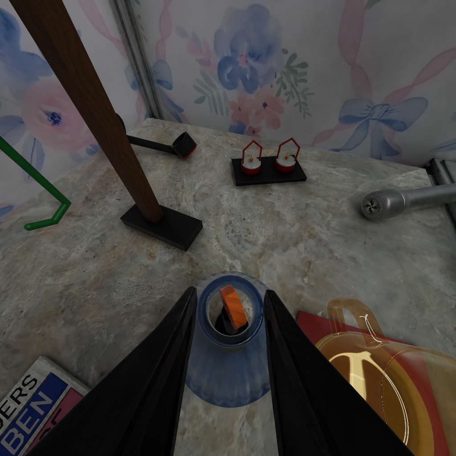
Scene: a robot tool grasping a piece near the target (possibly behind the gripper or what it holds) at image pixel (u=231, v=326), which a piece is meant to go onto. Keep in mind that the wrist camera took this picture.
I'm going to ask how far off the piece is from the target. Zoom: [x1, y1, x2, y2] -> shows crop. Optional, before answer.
[140, 220, 350, 430]
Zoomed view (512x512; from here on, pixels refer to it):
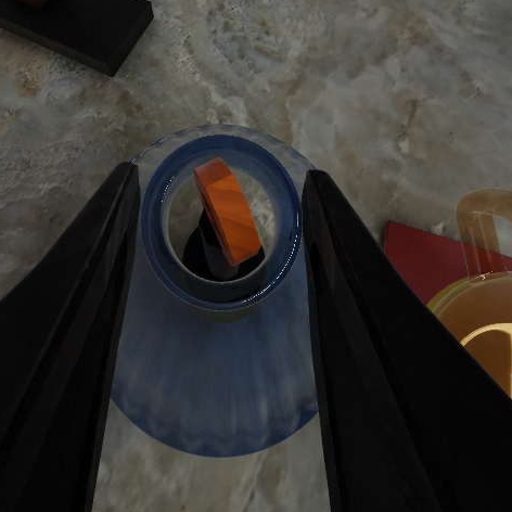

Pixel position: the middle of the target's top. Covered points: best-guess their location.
(223, 260)

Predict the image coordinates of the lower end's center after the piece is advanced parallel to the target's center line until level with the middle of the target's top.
(219, 260)

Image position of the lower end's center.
(219, 259)

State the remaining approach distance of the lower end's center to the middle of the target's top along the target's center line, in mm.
Unclear when looking along the axis: probably 0 to 16 mm. A look from the side would help.

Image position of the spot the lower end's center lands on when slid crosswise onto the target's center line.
(223, 259)

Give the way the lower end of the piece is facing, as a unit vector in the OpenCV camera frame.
[0.00, 0.57, 0.82]

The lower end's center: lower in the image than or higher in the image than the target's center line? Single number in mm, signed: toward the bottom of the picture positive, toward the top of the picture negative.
0.0
